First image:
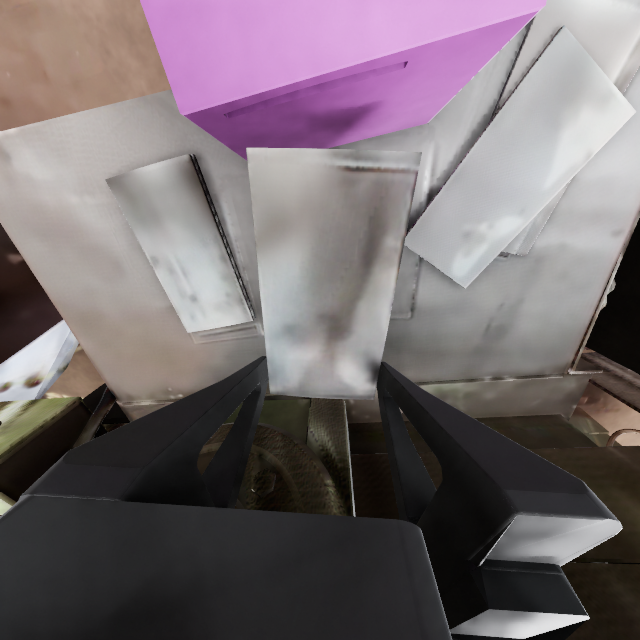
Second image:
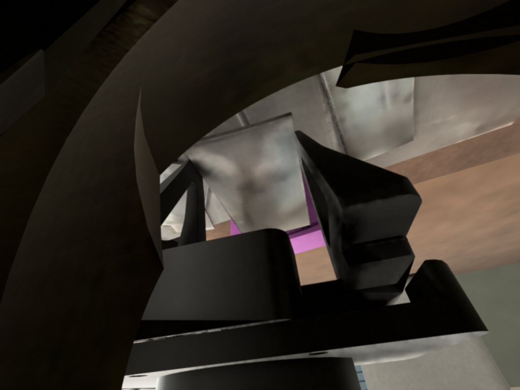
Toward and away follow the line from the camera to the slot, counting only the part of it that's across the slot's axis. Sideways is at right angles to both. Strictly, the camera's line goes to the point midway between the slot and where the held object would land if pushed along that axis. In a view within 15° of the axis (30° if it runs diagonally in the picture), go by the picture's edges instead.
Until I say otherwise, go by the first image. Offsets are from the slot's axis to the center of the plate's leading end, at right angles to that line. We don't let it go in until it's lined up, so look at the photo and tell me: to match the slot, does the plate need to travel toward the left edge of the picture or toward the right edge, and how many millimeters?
Toward the left edge, 4.4 mm
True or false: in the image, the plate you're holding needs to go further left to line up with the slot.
True
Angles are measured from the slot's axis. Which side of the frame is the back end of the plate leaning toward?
Left
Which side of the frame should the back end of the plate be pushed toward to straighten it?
Right
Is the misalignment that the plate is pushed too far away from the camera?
No
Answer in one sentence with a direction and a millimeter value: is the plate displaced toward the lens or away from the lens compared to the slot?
It is displaced 3.7 mm toward the lens.
